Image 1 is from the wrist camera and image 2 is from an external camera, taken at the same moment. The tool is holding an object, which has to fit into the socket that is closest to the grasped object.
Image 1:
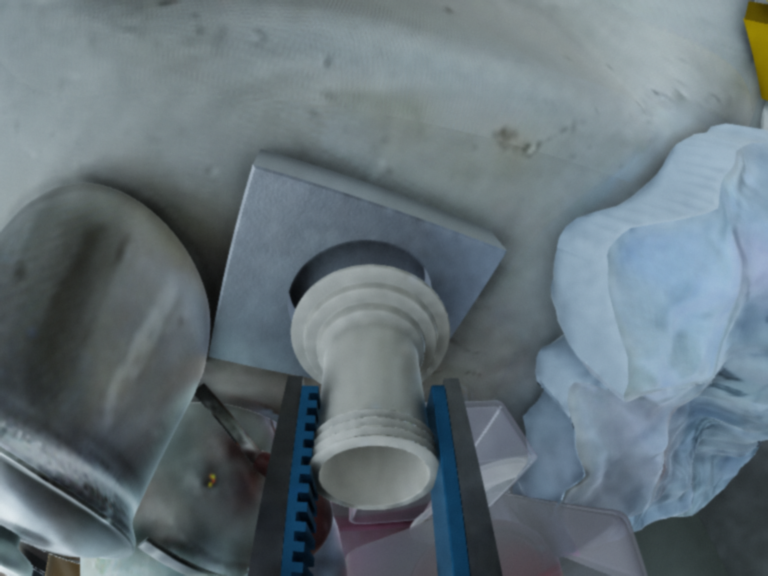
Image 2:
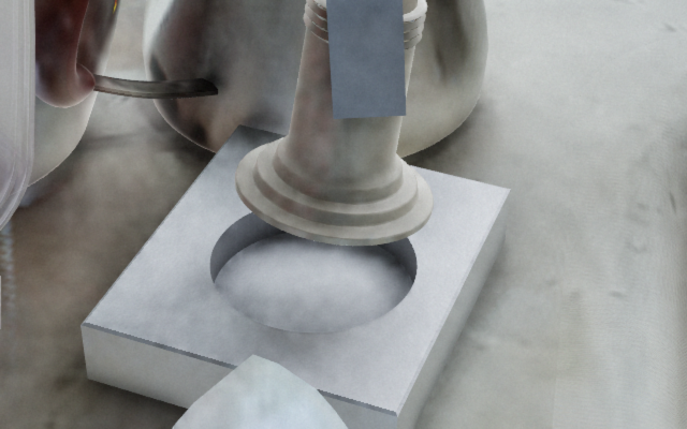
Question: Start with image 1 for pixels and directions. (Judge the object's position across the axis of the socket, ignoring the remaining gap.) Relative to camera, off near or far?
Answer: Near
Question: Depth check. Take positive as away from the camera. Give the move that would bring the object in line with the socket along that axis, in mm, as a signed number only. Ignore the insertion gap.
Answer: +5.0
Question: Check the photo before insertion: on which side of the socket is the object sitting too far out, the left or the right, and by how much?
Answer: The right, 1.1 mm
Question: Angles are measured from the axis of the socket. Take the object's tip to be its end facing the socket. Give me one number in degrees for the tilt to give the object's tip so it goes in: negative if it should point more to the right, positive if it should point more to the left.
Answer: +6°
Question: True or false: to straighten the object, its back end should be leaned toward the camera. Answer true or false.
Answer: false
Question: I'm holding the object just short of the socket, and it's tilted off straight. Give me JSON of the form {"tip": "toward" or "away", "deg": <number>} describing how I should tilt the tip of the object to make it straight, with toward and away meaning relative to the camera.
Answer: {"tip": "toward", "deg": 9}
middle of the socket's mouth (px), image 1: x=361, y=304
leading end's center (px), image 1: x=370, y=336
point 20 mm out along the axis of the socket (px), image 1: x=368, y=341
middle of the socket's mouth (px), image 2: x=313, y=262
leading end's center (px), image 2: x=334, y=192
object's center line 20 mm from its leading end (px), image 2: x=345, y=122
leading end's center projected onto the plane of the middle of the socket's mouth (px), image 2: x=333, y=262
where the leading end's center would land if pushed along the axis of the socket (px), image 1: x=361, y=293
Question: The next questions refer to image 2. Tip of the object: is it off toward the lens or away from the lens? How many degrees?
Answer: Toward the lens, 7°
